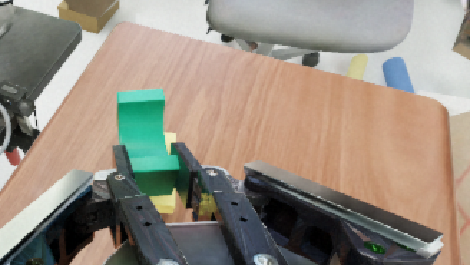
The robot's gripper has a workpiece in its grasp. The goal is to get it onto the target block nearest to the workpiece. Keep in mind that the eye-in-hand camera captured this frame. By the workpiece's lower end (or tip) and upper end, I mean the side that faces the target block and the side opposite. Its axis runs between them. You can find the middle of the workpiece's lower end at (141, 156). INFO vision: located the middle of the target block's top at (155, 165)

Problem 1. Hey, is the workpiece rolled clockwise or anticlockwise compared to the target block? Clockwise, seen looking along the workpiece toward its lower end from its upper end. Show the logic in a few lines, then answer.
Across its lower end, its midline runs from (119, 157) to (164, 154)
Matched to the target block, that would run from (119, 154) to (164, 158)
So it's rolled about 10° anticlockwise
So: anticlockwise

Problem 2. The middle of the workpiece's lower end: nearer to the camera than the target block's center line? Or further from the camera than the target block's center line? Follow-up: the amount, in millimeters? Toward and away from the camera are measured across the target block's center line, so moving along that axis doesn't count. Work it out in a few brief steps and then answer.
Lower end at (141, 156), target block at (155, 165)
Gap along the axis ≈ 17.2 mm
Pushed straight on, it lands at (140, 169)
Its miss has a component of 6.7 px nearer to the camera
Scale that way ≈ 1.22 px/mm
Offset = 6.7 / 1.22 = 5.5 mm
So: nearer, 5.5 mm

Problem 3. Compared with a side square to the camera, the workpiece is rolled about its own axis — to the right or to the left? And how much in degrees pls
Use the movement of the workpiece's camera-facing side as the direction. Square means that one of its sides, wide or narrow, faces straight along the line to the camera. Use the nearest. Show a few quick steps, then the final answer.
Across its lower end, its midline runs from (119, 157) to (164, 154)
Square to the camera, that would run from (120, 153) to (164, 159)
So it's rolled about 13° to the right
So: right, 13°

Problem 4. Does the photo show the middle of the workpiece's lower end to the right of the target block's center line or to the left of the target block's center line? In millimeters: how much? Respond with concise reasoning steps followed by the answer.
Lower end at (141, 156), target block at (155, 165)
Gap along the axis ≈ 17.2 mm
Pushed straight on, it lands at (140, 169)
Its miss has a component of 14.5 px to the left
Scale that way ≈ 1.43 px/mm
Offset = 14.5 / 1.43 = 10.1 mm
So: left, 10.1 mm

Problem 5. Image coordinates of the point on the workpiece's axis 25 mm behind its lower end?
(145, 132)

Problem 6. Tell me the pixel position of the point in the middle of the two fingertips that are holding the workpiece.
(146, 158)

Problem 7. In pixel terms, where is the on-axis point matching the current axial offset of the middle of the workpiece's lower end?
(158, 152)
